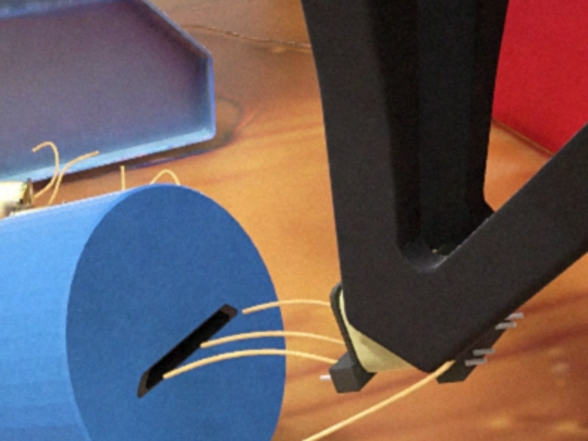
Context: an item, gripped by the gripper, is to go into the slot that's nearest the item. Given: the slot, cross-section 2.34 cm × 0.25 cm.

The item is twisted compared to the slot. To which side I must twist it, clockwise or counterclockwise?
Counterclockwise
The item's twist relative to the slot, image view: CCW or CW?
CW
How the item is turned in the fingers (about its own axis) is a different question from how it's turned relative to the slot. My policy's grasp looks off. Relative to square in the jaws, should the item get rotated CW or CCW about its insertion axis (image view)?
CW
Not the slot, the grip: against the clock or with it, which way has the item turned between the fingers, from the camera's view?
against
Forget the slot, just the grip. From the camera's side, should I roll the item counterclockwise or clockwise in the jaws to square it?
clockwise
